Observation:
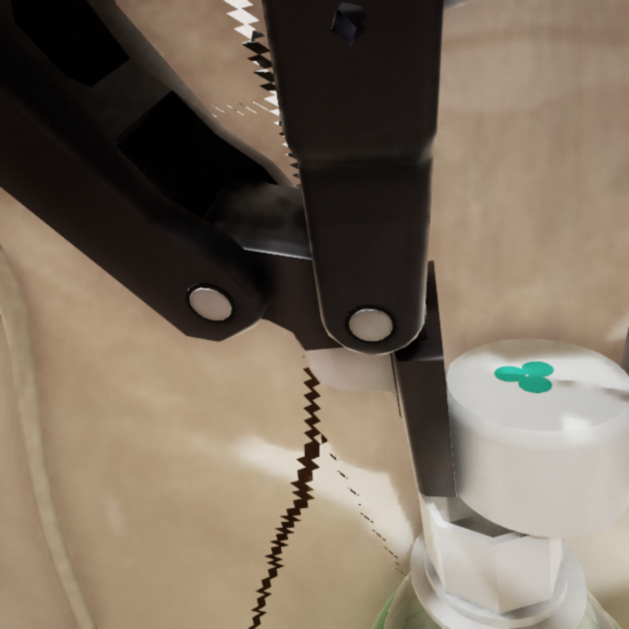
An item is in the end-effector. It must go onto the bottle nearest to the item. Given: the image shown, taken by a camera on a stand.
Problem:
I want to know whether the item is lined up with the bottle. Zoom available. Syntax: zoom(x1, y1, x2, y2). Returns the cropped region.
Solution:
zoom(289, 260, 629, 600)
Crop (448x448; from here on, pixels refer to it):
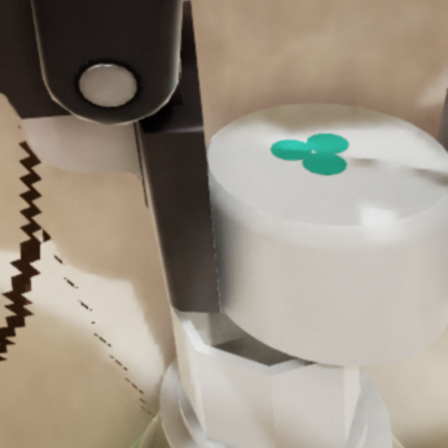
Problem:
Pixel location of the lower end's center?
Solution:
(319, 273)
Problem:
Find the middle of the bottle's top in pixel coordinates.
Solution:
(260, 303)
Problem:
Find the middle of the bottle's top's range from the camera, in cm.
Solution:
9.7 cm
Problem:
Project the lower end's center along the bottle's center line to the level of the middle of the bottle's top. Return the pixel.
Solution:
(320, 295)
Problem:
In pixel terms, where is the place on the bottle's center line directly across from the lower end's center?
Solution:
(259, 281)
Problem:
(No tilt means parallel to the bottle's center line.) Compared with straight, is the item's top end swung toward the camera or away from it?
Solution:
The top end is swung toward the camera.
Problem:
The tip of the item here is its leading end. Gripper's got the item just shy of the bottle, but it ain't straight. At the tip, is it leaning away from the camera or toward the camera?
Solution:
Away
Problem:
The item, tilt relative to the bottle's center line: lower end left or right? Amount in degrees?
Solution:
left, 1.5 deg
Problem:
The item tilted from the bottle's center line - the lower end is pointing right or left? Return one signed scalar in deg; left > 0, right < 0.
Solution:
1.5
